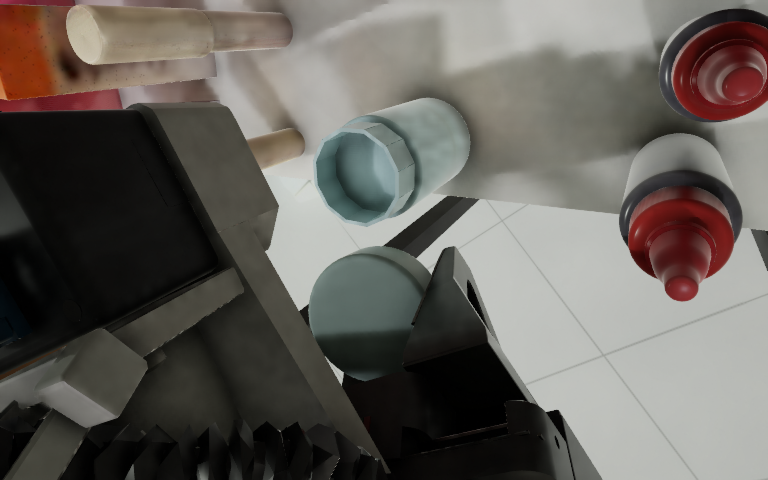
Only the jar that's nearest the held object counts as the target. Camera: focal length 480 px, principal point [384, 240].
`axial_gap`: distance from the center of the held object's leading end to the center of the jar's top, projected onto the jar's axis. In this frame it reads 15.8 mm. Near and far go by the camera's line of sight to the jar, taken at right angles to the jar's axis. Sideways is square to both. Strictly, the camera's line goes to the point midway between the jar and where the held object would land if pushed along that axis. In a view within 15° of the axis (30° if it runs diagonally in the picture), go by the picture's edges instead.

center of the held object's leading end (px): [384, 305]
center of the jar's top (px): [354, 178]
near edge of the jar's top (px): [387, 149]
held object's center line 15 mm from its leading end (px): [367, 319]
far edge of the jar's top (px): [324, 204]
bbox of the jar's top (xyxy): [312, 128, 399, 226]
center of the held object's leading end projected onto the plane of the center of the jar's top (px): [404, 285]

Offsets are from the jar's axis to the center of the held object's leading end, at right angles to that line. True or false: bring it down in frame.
False

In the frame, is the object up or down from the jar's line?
It's down from the line in the frame.

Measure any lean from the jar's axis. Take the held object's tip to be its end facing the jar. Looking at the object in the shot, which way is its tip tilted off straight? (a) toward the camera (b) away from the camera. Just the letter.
b

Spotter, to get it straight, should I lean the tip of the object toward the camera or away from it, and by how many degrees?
Toward the camera, 14.7°

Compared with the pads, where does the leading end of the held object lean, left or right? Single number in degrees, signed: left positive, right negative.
0.6

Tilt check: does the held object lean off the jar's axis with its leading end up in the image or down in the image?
down
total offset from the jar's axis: 43 mm
